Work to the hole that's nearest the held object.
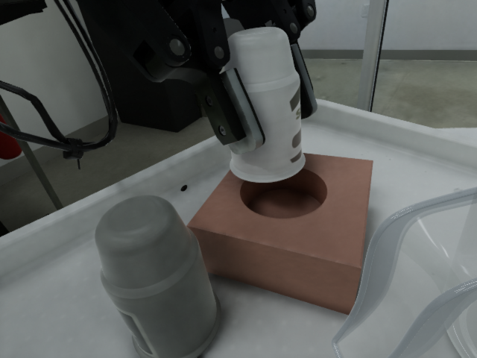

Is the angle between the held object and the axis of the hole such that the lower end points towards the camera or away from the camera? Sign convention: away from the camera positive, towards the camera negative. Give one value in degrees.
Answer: -1
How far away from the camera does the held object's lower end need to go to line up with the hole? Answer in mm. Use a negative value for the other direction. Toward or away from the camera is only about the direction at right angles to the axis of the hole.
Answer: -14
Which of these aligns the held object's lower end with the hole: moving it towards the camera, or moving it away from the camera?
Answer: Towards
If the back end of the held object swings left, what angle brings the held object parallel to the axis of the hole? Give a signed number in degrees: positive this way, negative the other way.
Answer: -1
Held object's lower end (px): [267, 163]
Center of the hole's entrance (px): [282, 189]
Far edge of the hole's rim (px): [280, 165]
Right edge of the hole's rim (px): [326, 187]
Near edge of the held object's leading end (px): [267, 184]
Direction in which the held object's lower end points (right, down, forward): [0.13, 0.83, 0.55]
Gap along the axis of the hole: 9 mm
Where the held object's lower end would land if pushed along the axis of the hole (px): [267, 175]
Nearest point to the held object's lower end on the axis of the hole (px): [282, 176]
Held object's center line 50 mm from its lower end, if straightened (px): [261, 79]
